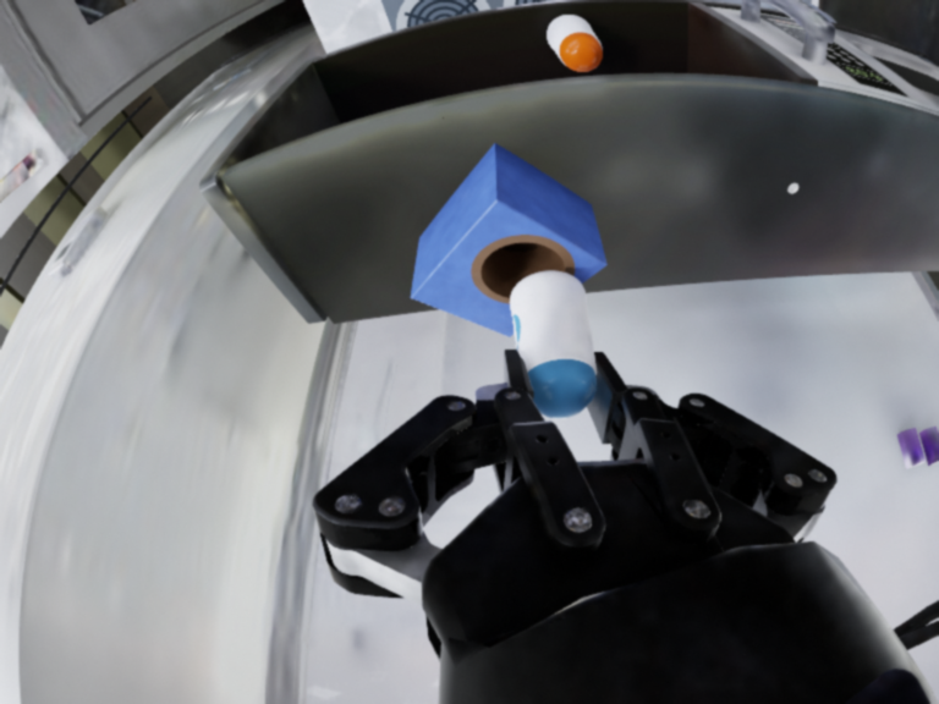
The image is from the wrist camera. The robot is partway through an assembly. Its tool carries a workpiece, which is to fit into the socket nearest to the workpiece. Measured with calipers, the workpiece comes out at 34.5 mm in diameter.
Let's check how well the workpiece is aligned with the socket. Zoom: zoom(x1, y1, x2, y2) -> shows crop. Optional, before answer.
zoom(400, 180, 730, 510)
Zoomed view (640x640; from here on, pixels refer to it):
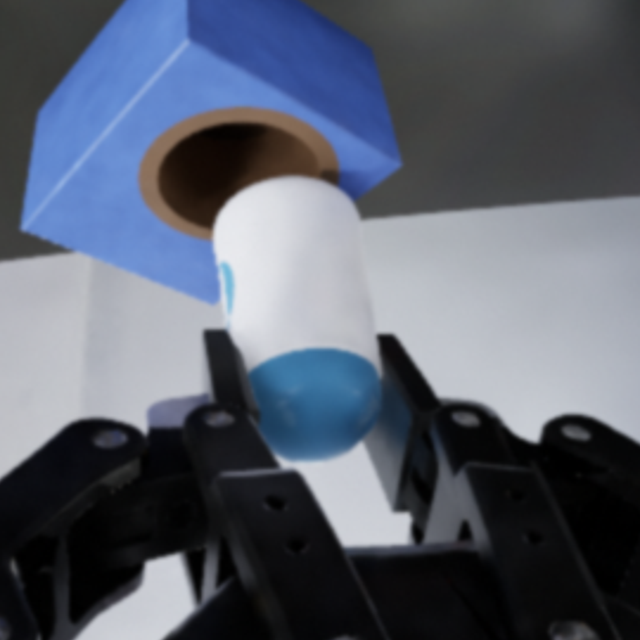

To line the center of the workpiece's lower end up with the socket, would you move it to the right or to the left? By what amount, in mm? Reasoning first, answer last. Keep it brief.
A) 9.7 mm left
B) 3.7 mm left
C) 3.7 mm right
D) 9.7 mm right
Leading end at [285, 224], socket at [239, 181]
Gap along the axis ≈ 3.6 mm
Pushed straight in, it lands at [284, 213]
Its miss has a component of 42.3 px to the right
Scale that way ≈ 4.34 px/mm
Offset = 42.3 / 4.34 = 9.7 mm
Answer: A

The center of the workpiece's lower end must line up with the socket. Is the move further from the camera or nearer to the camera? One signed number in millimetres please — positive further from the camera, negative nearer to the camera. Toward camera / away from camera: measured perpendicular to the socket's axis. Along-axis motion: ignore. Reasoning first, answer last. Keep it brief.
Leading end at [285, 224], socket at [239, 181]
Gap along the axis ≈ 3.6 mm
Pushed straight in, it lands at [284, 213]
Its miss has a component of 35.3 px further from the camera
Scale that way ≈ 2.84 px/mm
Offset = 35.3 / 2.84 = 12.4 mm
Answer: -12.4

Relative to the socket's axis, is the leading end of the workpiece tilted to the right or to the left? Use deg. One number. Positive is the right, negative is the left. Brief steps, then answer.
Leading end at [285, 224]
50 mm back along its center line: [311, 408]
If it were straight, that would be at [303, 420]
The difference has a component of 8.3 px to the right
At about 5.04 px/mm, that's 8.3 / 5.04 = 1.6 mm
Its tail end leans asin(1.6 / 50) = 2° that way, so its leading end points to the left
Answer: -2

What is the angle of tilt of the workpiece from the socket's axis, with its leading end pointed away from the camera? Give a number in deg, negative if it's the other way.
+6

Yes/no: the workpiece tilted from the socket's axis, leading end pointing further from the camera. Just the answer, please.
Yes

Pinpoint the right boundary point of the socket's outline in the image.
[320, 174]

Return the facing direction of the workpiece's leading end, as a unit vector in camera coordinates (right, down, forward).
[0.02, -0.80, 0.61]

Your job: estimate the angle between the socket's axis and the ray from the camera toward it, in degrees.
48

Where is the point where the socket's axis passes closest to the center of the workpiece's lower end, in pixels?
[240, 193]
